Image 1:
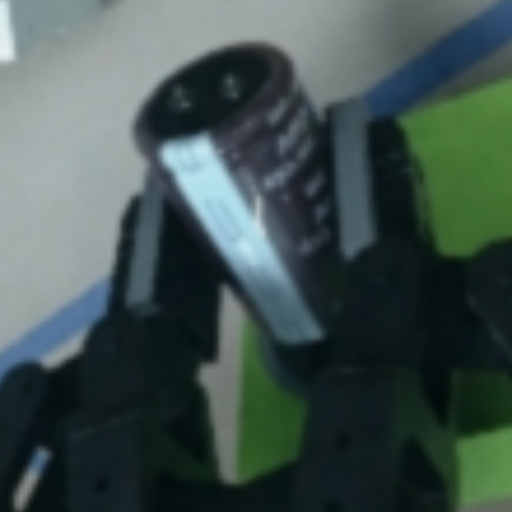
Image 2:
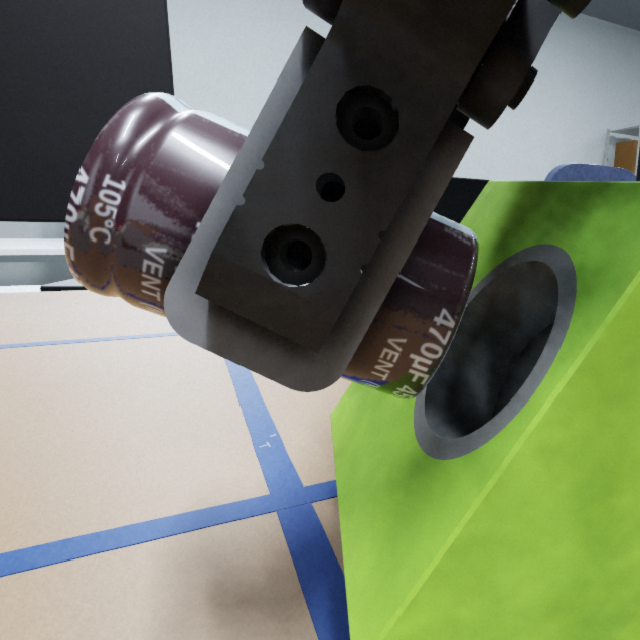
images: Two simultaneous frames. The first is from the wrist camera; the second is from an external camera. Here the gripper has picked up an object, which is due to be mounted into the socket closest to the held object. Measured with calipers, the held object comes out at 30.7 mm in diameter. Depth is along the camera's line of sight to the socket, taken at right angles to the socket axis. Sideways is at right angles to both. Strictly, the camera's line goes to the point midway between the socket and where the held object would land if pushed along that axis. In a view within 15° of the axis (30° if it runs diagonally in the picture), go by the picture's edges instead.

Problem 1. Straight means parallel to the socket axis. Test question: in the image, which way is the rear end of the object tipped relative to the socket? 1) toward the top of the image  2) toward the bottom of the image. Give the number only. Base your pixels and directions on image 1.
1
